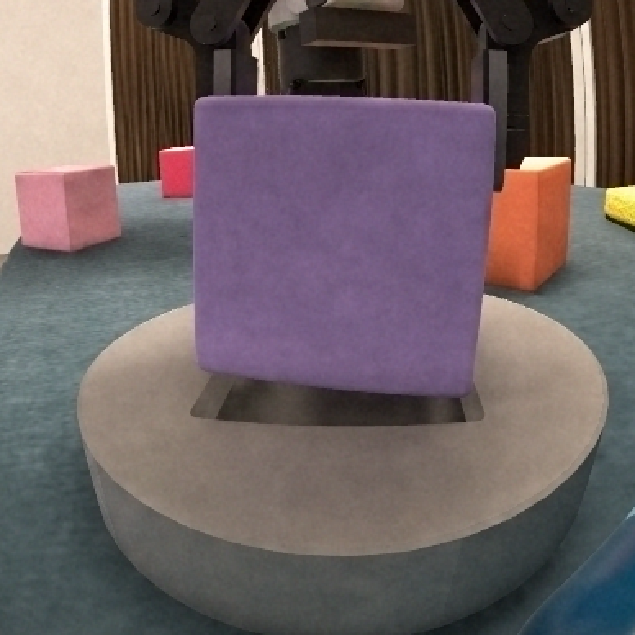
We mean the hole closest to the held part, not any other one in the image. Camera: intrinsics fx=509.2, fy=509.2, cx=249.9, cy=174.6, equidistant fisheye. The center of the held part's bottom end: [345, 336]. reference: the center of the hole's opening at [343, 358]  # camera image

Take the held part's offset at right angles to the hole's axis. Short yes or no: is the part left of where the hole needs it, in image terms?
No
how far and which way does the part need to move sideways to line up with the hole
1 mm left
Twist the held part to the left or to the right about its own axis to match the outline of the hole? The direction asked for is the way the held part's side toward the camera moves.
Right
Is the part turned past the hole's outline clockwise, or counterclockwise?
clockwise
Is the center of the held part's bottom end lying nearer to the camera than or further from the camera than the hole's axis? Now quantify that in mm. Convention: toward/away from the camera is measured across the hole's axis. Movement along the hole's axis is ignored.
7 mm further
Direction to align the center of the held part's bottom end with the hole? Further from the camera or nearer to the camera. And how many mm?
7 mm nearer
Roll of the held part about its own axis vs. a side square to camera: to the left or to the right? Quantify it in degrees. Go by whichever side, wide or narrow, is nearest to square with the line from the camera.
5° left
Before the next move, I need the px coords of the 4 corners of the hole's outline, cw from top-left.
[249, 312], [445, 310], [489, 421], [186, 417]
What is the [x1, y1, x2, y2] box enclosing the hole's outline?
[186, 310, 489, 421]
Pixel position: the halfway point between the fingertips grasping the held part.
[358, 181]
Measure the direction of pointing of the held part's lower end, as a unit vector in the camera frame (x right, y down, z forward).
[-0.01, 0.99, 0.10]
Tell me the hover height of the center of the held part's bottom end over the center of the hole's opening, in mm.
4
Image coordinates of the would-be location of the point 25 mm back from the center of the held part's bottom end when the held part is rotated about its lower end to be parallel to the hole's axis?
[344, 258]
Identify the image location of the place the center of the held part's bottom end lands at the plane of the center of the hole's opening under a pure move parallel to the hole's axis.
[345, 347]
